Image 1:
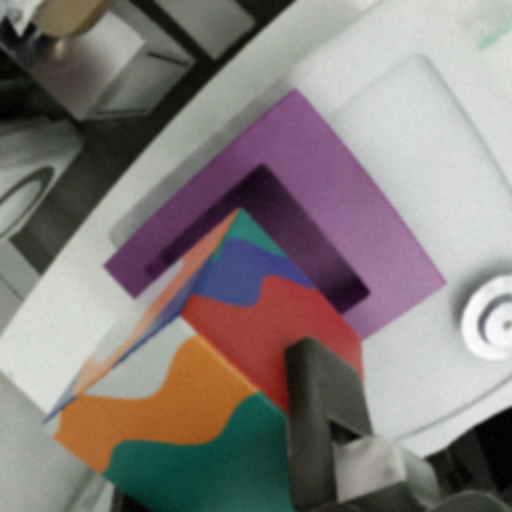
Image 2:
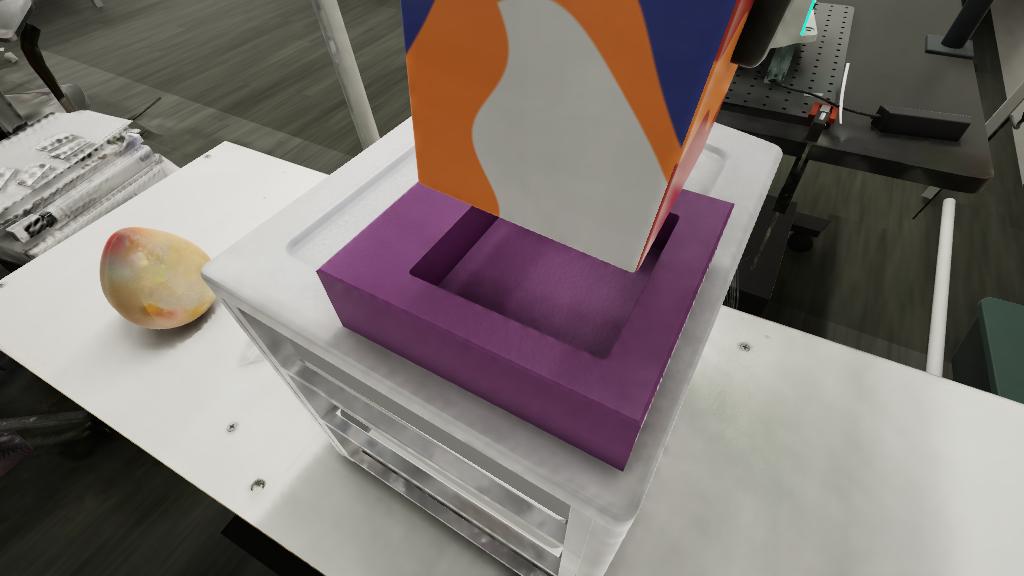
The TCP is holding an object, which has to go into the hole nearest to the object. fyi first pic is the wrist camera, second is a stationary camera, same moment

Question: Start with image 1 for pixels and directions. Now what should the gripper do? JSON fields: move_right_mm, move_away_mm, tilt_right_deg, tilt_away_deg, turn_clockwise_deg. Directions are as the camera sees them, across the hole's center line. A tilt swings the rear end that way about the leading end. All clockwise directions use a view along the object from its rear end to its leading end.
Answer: {"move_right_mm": 0.5, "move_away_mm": -4.2, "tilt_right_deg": 0, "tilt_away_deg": -5, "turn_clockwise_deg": 1}
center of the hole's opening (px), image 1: [254, 280]
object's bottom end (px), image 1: [238, 324]
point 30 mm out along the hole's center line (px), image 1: [242, 317]
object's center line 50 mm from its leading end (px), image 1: [198, 442]
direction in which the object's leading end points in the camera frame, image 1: [0.17, -0.49, 0.86]
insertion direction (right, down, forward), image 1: [0.15, -0.41, 0.90]
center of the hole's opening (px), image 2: [550, 243]
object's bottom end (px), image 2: [569, 167]
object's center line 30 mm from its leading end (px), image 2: [590, 49]
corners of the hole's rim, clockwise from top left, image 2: [512, 163], [681, 215], [605, 360], [406, 273]
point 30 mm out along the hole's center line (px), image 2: [553, 159]
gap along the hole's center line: 27.4 mm
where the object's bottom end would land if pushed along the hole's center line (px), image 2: [563, 243]
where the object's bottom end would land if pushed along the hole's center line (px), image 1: [250, 289]
